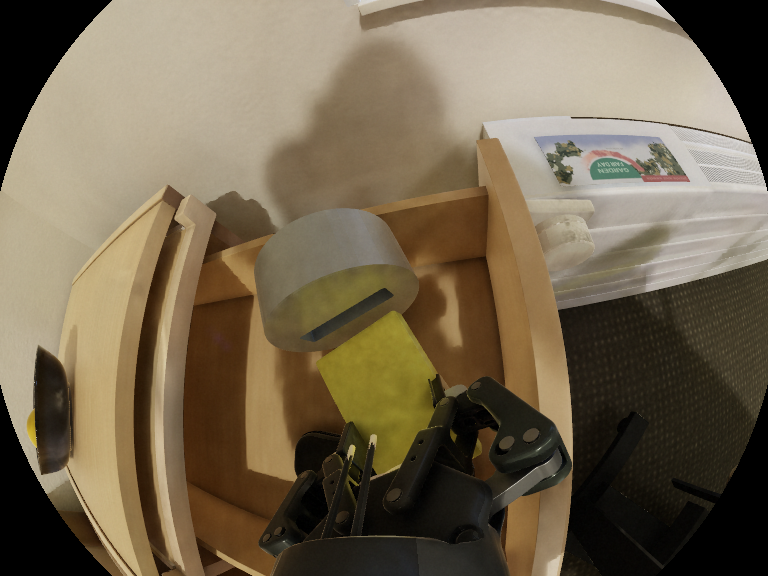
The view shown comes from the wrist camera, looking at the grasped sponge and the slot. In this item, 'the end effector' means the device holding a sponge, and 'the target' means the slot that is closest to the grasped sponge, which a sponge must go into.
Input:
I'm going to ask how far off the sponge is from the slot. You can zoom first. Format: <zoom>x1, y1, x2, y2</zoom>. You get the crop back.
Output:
<zoom>220, 230, 500, 510</zoom>
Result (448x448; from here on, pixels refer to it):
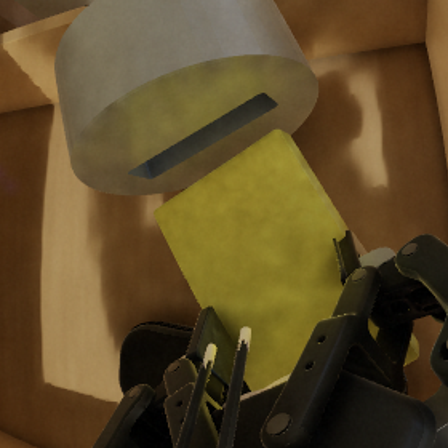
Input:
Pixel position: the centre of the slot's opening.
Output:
(200, 140)
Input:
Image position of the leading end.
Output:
(218, 172)
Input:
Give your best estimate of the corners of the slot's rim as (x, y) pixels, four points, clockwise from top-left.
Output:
(125, 173), (262, 91), (279, 104), (151, 179)
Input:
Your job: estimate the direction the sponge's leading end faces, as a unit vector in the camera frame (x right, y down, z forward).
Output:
[-0.50, -0.79, 0.35]
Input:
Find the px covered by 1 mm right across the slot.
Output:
2.3
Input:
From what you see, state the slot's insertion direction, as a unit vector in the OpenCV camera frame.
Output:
[-0.38, -0.81, 0.45]
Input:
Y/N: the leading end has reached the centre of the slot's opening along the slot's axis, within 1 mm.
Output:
No
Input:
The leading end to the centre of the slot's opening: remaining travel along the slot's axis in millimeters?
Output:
11.5 mm
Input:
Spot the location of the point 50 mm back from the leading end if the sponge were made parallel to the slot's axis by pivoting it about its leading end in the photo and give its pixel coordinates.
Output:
(260, 275)
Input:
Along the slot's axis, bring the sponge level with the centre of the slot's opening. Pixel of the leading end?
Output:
(209, 150)
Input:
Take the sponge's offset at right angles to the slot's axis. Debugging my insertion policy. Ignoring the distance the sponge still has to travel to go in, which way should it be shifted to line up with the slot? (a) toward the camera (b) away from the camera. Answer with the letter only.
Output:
a
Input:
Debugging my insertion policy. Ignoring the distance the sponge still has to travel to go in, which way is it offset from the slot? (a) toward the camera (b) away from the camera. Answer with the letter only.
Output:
b
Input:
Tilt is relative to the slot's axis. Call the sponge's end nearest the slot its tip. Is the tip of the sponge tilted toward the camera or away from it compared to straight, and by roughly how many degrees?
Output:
Toward the camera, 4.9°
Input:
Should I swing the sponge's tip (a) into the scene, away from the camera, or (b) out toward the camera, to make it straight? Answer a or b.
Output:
a
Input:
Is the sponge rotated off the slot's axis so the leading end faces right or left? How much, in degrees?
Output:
Left, 7.4°
